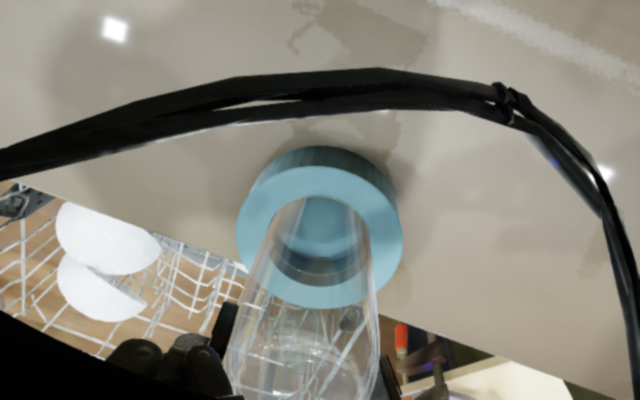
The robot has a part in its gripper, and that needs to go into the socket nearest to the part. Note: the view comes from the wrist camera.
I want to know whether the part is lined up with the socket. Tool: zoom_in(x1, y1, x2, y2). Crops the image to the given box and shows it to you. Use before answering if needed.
zoom_in(140, 70, 470, 400)
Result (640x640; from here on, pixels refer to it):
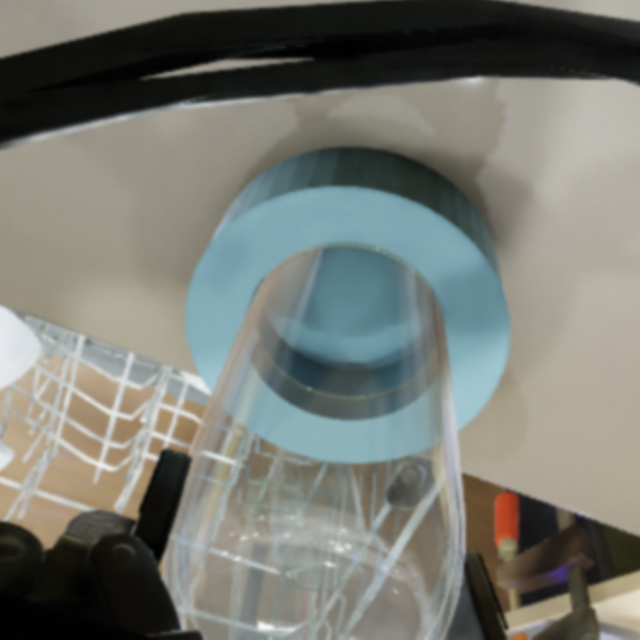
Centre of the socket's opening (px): (344, 338)
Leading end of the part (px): (347, 324)
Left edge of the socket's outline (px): (243, 322)
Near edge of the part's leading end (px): (360, 241)
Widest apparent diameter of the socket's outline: 206 px
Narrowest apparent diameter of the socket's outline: 172 px
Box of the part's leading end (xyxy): [252, 241, 442, 398]
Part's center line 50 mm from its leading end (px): (332, 424)
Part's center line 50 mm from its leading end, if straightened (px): (332, 418)
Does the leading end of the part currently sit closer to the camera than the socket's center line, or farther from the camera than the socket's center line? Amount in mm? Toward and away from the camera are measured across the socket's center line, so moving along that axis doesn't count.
Closer, 8.2 mm
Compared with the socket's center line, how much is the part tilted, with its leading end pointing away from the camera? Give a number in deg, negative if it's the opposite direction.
-3
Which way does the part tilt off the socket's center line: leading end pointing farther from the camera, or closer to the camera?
Closer
